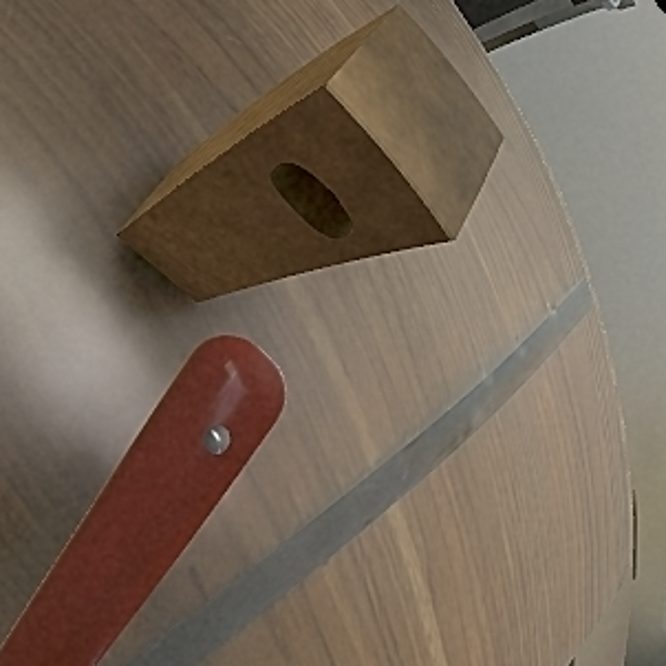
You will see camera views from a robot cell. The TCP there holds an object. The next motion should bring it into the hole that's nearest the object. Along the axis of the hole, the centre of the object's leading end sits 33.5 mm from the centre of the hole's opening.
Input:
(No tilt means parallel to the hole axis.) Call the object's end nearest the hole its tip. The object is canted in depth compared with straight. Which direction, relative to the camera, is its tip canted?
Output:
Toward the camera
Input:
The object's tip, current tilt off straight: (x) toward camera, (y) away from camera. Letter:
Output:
x
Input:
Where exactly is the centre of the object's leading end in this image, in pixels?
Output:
(259, 351)
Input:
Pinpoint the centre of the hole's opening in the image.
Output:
(312, 201)
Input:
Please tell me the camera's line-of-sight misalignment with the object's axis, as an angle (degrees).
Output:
71°
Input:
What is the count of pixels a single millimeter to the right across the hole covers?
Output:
5.6
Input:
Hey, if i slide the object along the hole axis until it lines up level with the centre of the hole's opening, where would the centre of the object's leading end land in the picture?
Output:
(348, 219)
